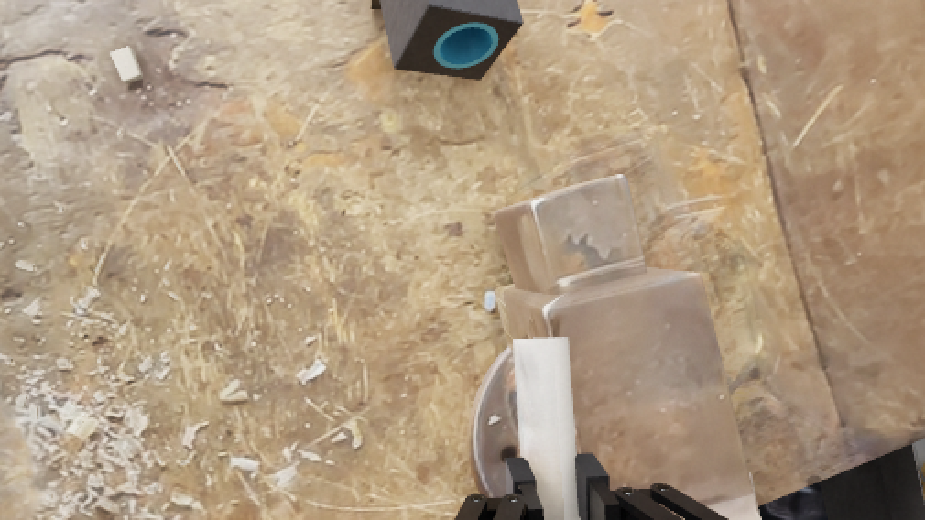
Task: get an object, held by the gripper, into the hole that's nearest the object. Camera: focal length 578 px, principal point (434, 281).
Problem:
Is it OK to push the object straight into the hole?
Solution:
No. Swing the object's rear end 10° to the right and 12° toward the viewer, pivoting on its leading end. Then guide it straight in.
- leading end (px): (540, 337)
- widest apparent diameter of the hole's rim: 54 px
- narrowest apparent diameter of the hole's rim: 34 px
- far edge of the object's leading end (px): (540, 335)
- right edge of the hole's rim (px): (492, 38)
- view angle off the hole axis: 52°
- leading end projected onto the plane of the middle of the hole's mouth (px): (466, 46)
